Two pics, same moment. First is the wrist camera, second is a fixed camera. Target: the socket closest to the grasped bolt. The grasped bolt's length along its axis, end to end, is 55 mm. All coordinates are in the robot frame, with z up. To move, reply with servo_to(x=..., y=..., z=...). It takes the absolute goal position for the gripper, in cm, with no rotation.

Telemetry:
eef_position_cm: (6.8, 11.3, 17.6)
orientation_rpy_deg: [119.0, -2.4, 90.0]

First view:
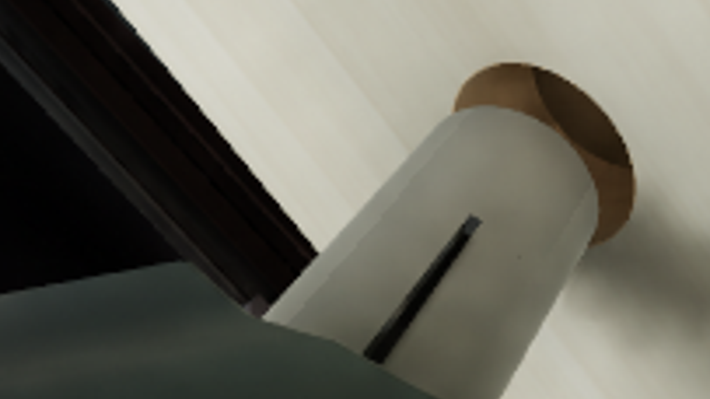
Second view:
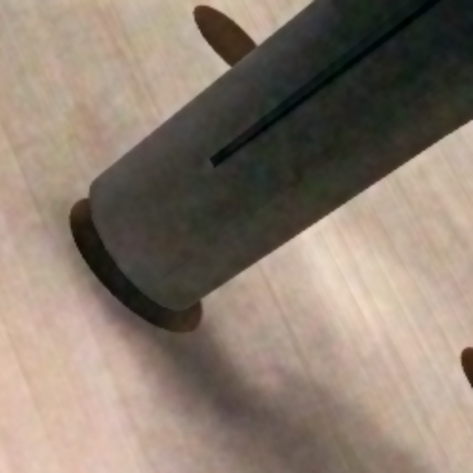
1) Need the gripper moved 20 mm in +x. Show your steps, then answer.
Now at (6.8, 11.3, 17.6)
Move by (2.0, 0.0, 0.0)
x: 6.8 + 2.0 = 8.8
y: 11.3 + 0.0 = 11.3
z: 17.6 + 0.0 = 17.6
Final answer: servo_to(x=8.8, y=11.3, z=17.6)
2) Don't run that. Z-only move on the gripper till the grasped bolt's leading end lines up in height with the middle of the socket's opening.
servo_to(x=6.8, y=11.3, z=17.4)
